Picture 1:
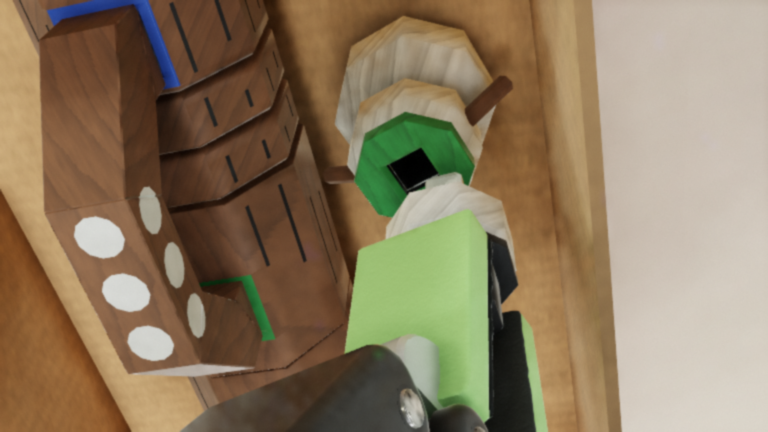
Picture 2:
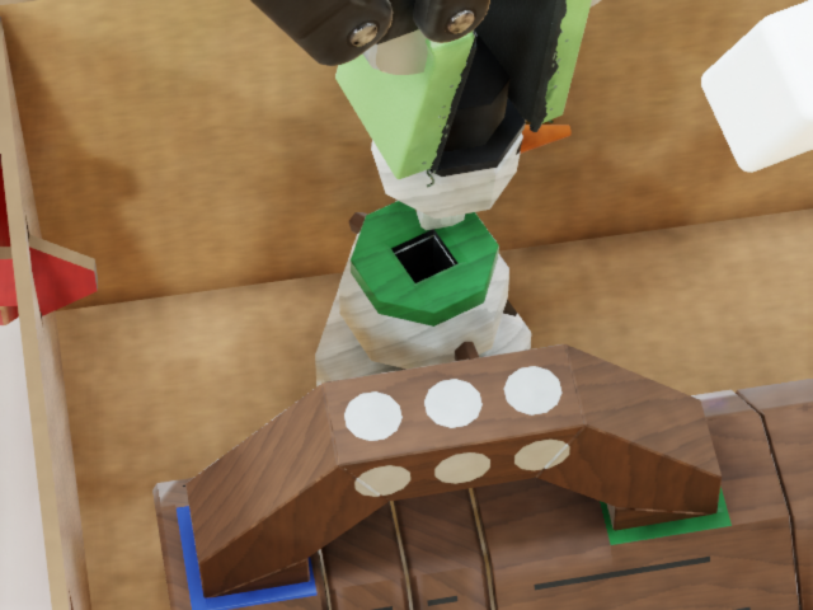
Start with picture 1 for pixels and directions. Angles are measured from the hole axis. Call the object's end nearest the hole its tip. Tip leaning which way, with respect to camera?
Toward the camera.
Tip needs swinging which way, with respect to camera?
Away from the camera.
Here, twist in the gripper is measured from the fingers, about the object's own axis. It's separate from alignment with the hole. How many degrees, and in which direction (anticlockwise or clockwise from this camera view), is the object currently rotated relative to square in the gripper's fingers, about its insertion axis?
14°, clockwise
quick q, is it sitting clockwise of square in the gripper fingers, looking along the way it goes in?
yes
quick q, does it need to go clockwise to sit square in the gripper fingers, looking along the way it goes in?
no
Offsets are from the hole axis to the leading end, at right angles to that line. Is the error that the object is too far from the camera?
Yes
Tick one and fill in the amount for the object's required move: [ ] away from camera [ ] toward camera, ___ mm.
Toward camera, 2.1 mm
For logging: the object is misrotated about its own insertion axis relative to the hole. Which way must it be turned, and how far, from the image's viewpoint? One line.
counterclockwise 14 degrees
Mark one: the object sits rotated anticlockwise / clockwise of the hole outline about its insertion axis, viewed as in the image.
clockwise
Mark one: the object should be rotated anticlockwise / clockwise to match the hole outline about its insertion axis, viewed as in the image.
anticlockwise
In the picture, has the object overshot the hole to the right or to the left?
It has overshot to the right.
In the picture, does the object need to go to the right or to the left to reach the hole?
It needs to go to the left.
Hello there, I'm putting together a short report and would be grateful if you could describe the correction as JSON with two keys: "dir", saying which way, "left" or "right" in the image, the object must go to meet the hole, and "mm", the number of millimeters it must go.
{"dir": "left", "mm": 7.3}
